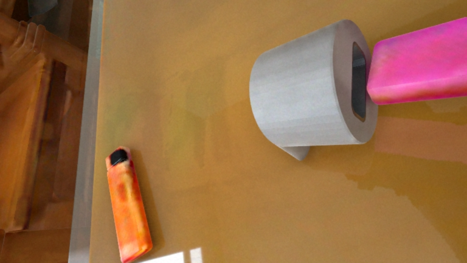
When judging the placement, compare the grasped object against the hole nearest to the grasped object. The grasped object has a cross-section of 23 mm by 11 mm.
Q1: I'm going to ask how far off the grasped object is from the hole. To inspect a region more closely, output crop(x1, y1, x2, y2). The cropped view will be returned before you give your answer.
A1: crop(277, 0, 467, 190)
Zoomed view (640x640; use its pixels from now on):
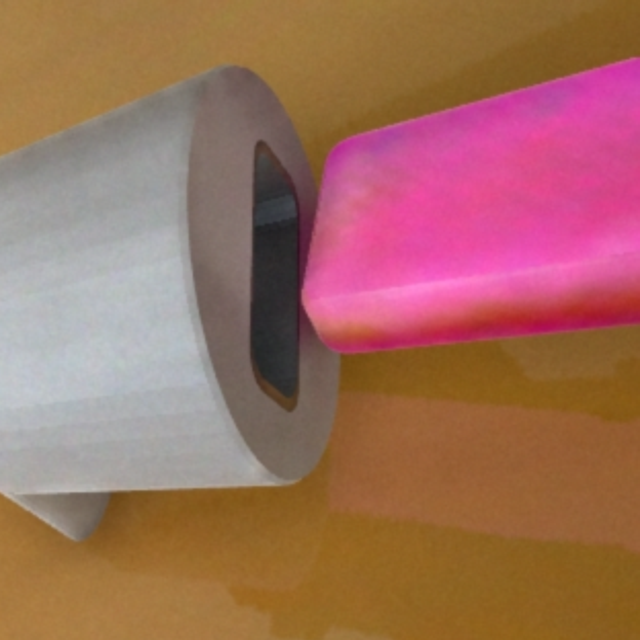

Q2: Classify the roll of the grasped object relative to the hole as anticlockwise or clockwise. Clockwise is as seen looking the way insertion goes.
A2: clockwise
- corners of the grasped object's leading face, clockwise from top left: (321, 138), (347, 202), (322, 362), (291, 303)
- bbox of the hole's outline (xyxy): [251, 141, 297, 406]
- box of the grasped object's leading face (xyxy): [291, 138, 347, 362]

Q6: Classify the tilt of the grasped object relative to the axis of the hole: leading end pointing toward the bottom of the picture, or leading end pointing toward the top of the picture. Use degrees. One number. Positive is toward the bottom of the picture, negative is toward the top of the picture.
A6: -2.4

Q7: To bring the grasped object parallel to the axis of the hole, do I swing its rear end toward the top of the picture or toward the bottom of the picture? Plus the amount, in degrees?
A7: up, 2.4°
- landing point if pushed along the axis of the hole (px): (301, 253)
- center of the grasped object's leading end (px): (321, 248)
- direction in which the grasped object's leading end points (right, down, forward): [-0.68, 0.03, 0.73]

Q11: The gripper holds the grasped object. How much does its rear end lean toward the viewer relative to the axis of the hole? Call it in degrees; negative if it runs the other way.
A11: 1.1

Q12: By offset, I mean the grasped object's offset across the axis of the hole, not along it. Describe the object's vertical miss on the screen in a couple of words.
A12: Too far up

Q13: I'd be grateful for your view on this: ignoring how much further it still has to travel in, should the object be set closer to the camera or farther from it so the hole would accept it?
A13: closer

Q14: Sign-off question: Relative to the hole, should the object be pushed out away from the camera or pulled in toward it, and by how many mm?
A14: In toward the camera, 9.0 mm
